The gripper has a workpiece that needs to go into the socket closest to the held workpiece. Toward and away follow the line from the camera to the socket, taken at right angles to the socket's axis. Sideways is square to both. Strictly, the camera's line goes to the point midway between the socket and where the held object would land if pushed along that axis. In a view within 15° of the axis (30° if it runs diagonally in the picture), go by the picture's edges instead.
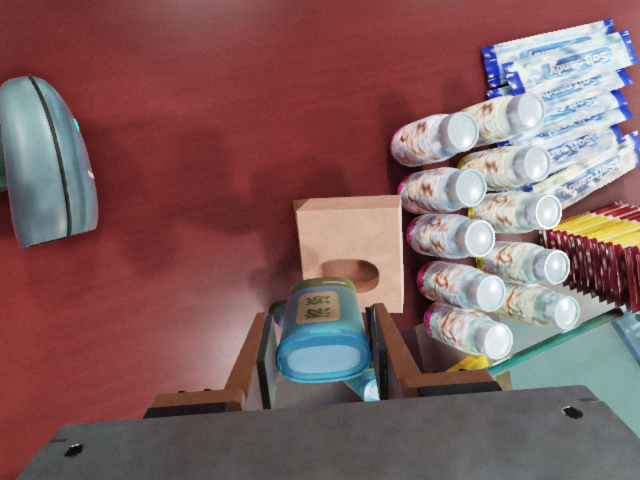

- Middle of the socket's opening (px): (347, 276)
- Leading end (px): (322, 294)
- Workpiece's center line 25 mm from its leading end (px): (322, 311)
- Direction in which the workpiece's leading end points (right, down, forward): [0.00, -0.23, 0.97]
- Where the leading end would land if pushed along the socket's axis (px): (333, 271)

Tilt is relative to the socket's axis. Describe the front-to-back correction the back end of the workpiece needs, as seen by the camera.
Leaning away from the camera

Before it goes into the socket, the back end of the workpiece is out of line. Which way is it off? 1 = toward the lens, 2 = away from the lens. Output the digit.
1

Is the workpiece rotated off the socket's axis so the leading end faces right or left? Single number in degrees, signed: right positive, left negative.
-9

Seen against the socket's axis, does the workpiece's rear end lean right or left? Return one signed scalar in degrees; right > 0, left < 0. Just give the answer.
+9
